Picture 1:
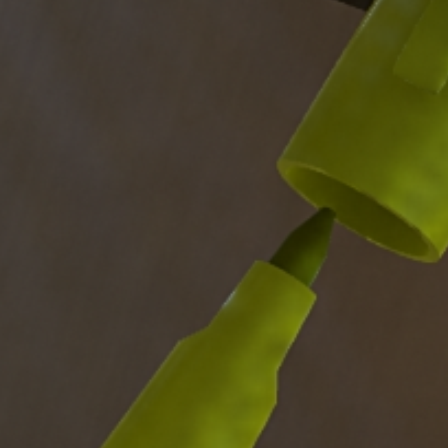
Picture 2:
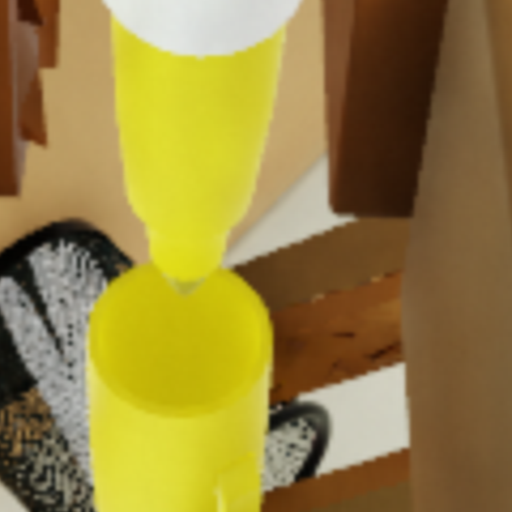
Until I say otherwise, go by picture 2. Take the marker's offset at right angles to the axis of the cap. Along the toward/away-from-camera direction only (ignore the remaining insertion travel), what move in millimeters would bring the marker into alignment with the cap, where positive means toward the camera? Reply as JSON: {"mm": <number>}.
{"mm": 3.7}
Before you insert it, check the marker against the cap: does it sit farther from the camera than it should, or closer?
Farther
